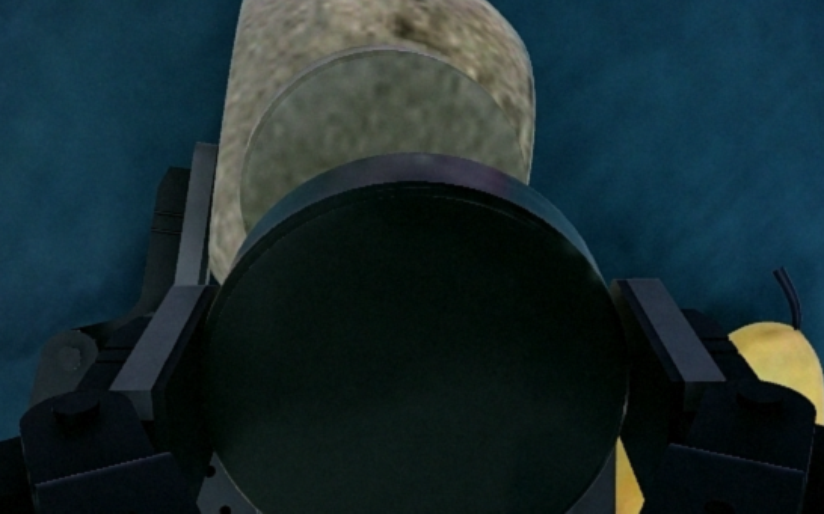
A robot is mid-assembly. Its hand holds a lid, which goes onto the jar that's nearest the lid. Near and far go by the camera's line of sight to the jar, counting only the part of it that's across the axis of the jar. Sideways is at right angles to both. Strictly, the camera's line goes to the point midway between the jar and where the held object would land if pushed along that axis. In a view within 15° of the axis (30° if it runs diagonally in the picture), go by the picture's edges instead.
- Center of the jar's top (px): x=386, y=196
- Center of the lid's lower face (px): x=414, y=337
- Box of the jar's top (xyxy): [239, 50, 527, 332]
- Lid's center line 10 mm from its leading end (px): x=413, y=367
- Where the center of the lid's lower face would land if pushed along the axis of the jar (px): x=390, y=270
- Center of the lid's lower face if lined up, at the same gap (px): x=409, y=247
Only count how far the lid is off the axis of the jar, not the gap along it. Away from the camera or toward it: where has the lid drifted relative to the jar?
Away from it
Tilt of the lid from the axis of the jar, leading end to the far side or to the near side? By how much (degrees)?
2° to the near side
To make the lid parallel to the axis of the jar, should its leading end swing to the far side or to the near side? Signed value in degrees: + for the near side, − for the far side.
-2
